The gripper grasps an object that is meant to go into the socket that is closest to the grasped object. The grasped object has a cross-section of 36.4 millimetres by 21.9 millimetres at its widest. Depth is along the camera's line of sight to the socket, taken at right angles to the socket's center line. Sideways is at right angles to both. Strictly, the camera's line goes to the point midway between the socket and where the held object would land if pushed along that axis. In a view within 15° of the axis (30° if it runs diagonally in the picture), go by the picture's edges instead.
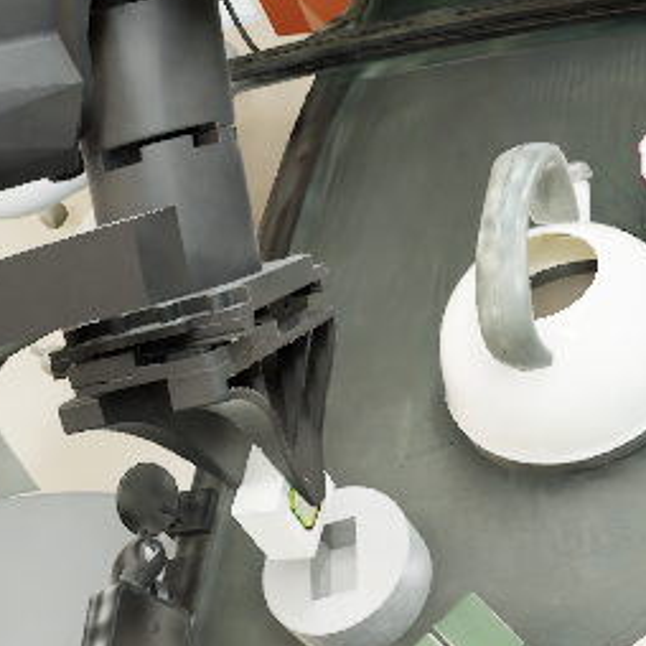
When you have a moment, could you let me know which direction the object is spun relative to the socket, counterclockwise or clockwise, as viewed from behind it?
Clockwise
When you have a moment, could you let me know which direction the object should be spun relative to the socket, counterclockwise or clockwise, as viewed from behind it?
Counterclockwise
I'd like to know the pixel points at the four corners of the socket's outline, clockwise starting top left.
(310, 528), (356, 515), (357, 588), (310, 601)
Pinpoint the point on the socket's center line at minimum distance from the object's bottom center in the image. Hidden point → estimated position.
(302, 523)
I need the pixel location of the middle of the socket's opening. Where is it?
(333, 557)
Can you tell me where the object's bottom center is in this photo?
(303, 522)
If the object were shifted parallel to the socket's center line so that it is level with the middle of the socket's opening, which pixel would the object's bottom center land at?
(333, 556)
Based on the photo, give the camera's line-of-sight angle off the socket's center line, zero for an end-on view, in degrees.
39 degrees
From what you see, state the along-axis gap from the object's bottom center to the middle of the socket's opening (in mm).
31.1 mm
